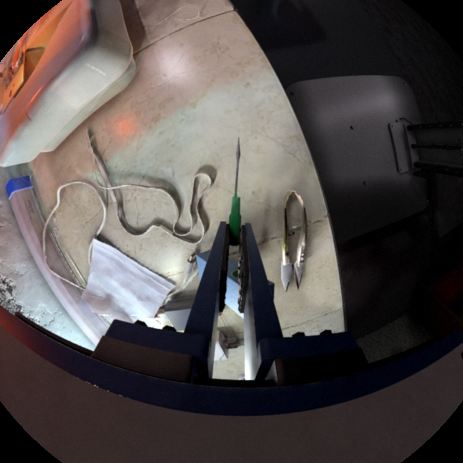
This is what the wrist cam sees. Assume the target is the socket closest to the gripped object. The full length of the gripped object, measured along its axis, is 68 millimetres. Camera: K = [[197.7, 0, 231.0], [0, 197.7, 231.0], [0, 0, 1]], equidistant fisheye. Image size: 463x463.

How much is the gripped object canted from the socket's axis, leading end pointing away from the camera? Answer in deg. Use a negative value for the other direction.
-0.9
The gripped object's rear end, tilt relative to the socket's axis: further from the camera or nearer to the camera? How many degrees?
Further, 0.9 deg
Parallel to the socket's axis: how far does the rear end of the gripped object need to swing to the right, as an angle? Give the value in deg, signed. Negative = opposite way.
-6.6
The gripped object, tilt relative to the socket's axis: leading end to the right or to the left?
Left
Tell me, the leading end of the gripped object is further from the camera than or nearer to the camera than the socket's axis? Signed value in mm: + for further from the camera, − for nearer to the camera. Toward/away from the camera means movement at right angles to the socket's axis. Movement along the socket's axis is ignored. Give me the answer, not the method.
-5.6
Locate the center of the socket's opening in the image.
(239, 273)
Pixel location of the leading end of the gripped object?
(233, 244)
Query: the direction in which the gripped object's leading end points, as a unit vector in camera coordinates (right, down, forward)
[-0.04, 0.95, 0.31]
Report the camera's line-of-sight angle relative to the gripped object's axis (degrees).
68.1 deg
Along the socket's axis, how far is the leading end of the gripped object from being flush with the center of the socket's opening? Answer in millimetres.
26.0 mm
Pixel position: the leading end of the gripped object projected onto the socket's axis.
(237, 241)
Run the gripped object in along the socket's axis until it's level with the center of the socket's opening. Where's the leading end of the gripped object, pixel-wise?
(236, 277)
